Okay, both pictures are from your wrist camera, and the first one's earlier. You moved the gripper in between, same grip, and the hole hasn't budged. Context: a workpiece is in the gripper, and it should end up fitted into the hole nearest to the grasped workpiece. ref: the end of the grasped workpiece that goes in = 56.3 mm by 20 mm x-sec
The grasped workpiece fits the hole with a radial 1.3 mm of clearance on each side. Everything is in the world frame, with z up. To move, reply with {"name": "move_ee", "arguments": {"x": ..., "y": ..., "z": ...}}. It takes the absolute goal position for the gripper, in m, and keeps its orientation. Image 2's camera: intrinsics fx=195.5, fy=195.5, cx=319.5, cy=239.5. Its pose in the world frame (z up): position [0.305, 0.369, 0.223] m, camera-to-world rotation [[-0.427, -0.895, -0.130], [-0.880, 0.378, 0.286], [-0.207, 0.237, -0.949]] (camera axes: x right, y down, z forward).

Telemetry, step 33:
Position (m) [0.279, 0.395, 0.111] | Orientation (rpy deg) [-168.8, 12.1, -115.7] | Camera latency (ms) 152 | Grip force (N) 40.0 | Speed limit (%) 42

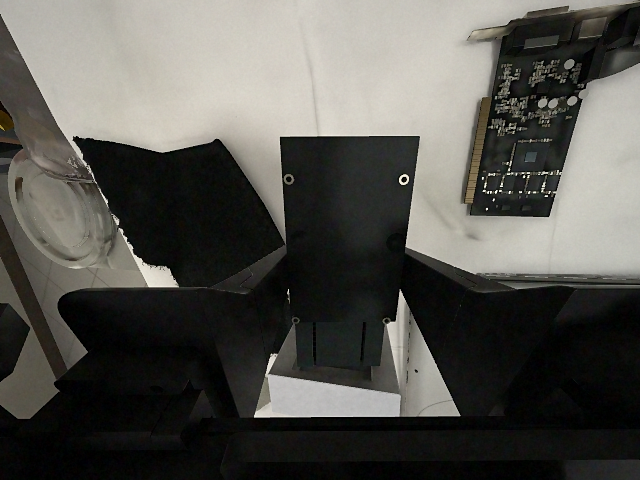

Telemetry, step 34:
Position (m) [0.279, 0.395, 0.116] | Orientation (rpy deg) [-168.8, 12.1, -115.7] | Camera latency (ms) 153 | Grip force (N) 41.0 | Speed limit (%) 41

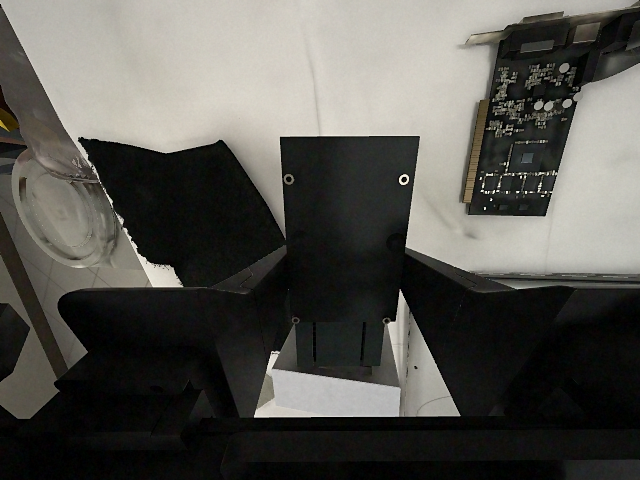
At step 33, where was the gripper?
[0.279, 0.395, 0.111]

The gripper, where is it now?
[0.279, 0.395, 0.116]
